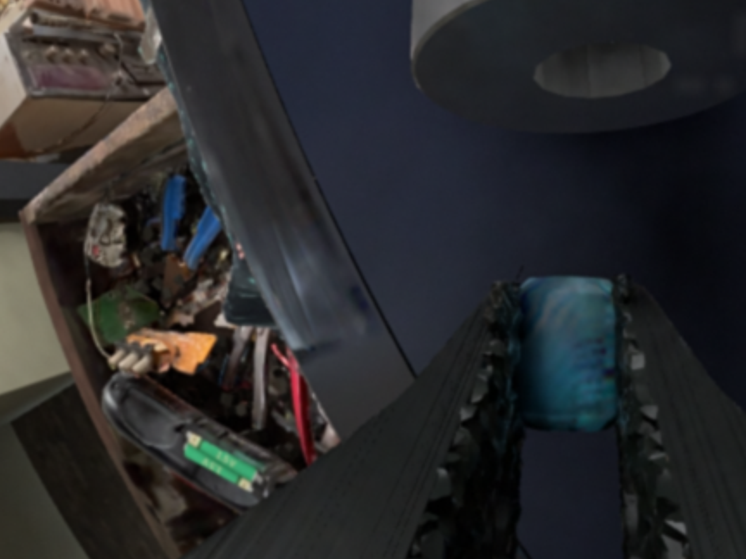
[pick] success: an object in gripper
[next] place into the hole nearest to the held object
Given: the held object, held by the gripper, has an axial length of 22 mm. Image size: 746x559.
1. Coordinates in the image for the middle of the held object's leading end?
(569, 281)
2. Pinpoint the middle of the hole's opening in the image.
(602, 72)
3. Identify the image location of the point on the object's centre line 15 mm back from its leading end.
(567, 380)
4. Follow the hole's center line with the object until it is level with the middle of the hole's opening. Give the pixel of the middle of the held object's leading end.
(555, 94)
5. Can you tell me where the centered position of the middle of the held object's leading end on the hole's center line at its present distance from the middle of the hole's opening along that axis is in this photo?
(622, 271)
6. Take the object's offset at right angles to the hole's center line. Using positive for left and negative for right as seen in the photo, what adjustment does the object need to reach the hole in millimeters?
-7.7 mm
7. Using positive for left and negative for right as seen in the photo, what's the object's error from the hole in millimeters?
+7.7 mm
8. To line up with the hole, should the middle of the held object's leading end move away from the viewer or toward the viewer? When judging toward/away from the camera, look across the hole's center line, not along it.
Toward
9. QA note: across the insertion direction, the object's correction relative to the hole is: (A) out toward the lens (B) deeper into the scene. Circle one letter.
A
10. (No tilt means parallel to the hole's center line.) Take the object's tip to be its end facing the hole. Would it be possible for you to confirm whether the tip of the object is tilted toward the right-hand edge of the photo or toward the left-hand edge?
It is tilted toward the right-hand edge.
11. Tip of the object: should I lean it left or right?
Left.
